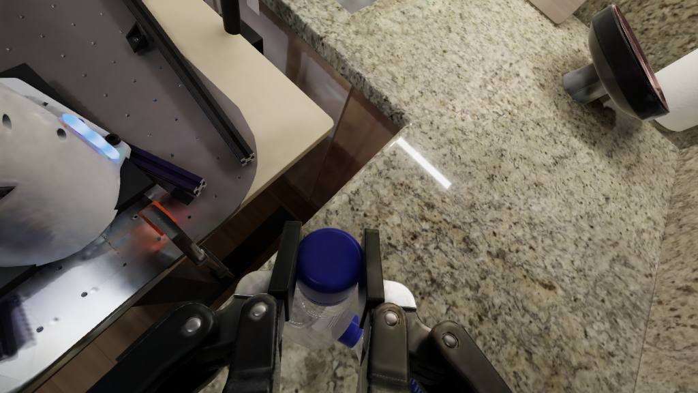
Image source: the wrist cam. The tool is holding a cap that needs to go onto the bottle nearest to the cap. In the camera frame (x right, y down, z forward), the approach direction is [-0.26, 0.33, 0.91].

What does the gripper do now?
Tilt the cap's rear end 7 deg right and 17 deg down in the image, pivoting on its leading end. Move the cap 3 mm right and 7 mm down in the image. Then guide it straight on.

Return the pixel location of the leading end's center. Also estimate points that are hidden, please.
(327, 274)

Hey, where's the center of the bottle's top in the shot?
(330, 289)

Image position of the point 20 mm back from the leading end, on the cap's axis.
(329, 257)

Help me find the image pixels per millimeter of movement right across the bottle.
1.9

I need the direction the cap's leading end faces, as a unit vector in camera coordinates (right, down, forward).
[-0.12, 0.61, 0.78]

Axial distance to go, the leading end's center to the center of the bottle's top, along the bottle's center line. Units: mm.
Can't tell exactly from nearly end-on: roughly 1 to 17 mm. A look from the side would settle it.

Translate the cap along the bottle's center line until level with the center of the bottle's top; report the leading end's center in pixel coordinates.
(324, 276)

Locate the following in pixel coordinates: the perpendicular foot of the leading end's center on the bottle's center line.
(333, 289)

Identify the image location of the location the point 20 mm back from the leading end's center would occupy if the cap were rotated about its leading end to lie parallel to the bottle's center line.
(336, 271)
